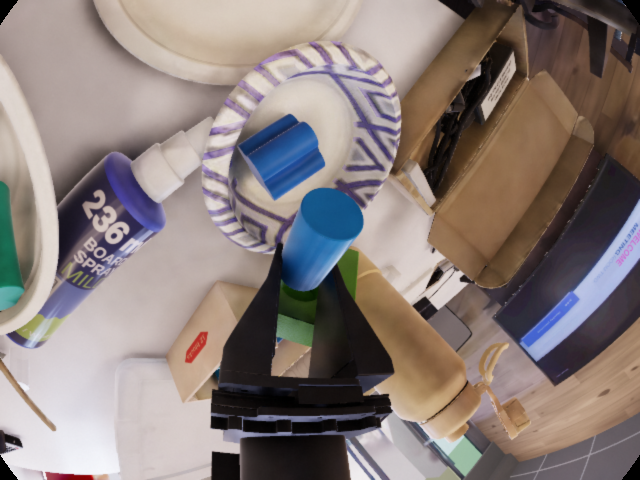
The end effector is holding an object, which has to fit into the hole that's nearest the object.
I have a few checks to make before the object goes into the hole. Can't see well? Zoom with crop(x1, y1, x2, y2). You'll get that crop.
crop(150, 120, 430, 400)
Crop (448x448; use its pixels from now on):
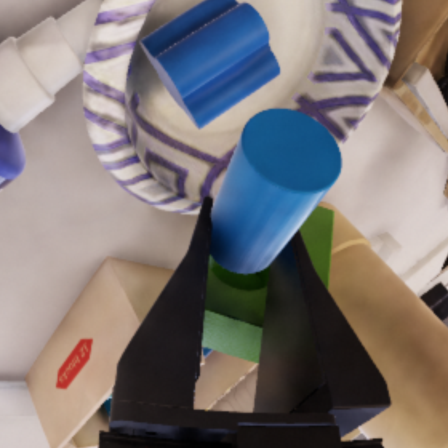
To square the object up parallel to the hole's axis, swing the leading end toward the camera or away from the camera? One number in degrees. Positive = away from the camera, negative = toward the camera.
-19
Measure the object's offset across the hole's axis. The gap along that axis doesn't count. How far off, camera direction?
15.2 mm too close to the camera.
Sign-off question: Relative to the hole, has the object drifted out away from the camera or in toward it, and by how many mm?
In toward the camera, 15.2 mm
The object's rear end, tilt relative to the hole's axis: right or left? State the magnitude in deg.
right, 6 degrees
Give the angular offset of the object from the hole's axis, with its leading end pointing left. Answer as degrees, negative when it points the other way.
6
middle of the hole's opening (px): (242, 263)
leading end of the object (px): (241, 238)
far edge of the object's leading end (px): (253, 209)
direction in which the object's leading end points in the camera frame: [-0.30, 0.52, 0.80]
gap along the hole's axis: 28.2 mm
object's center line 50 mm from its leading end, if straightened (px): (278, 126)
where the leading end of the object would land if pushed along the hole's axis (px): (226, 284)
